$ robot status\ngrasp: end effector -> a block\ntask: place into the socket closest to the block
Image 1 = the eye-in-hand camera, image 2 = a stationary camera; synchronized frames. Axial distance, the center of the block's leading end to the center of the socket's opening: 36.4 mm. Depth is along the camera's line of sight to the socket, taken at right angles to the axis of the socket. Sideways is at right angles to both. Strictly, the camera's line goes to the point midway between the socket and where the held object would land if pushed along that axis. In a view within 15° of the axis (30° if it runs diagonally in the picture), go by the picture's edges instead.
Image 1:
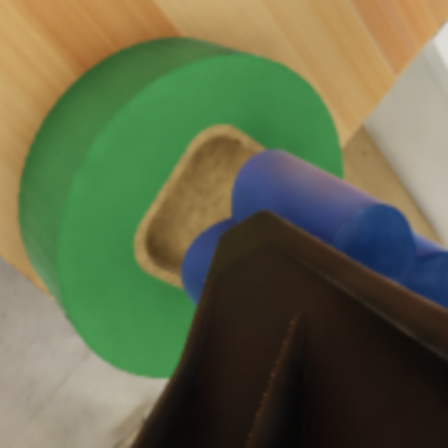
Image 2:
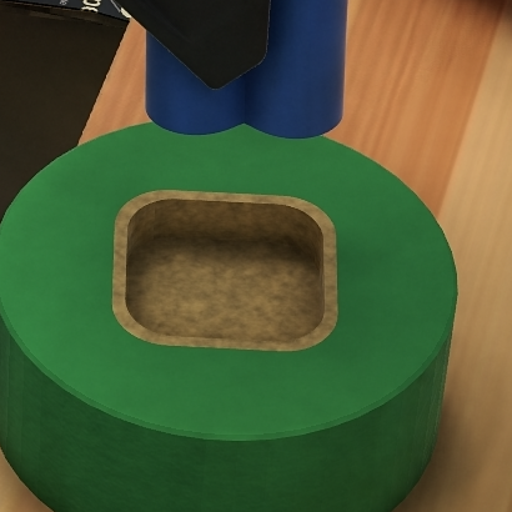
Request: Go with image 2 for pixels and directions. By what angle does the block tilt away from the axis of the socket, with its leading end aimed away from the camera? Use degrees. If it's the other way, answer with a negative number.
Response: -8
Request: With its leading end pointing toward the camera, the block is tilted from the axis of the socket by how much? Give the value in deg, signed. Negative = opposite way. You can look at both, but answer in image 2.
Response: 8
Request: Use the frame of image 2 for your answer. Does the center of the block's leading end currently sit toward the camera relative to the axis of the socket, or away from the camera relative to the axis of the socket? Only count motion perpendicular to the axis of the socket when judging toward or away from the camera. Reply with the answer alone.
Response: away
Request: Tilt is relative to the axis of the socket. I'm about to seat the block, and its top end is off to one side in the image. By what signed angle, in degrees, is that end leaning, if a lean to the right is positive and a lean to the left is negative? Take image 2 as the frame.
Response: -3°
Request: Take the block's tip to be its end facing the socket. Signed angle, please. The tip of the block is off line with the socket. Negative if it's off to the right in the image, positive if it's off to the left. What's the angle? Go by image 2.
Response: -3°
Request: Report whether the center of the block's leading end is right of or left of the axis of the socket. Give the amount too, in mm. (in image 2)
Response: right, 0.9 mm
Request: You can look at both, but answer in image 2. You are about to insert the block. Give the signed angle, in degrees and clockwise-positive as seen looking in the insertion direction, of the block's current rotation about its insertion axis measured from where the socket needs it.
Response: +2°
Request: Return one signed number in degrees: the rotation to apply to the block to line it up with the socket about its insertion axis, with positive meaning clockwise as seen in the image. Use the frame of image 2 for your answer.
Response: -2
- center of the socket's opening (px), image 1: (222, 214)
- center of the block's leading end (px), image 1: (275, 245)
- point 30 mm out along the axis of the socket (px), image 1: (287, 258)
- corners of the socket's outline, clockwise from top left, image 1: (212, 122), (299, 182), (231, 302), (130, 253)
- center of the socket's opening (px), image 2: (225, 268)
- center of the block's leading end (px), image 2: (245, 83)
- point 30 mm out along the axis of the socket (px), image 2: (235, 150)
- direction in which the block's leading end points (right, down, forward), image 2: [-0.02, 0.82, 0.57]
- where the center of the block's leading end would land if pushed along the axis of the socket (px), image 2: (233, 227)
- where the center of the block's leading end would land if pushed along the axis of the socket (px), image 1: (196, 192)
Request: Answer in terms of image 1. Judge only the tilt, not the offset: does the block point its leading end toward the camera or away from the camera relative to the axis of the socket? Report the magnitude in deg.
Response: away, 8°
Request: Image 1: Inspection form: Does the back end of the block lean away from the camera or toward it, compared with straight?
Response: The back end leans 8° toward the camera.
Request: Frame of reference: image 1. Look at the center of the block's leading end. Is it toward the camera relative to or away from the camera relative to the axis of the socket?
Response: toward
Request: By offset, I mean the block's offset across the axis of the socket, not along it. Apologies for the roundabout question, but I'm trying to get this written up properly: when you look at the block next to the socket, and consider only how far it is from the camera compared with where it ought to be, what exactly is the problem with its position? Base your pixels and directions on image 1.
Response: It's too close to the camera
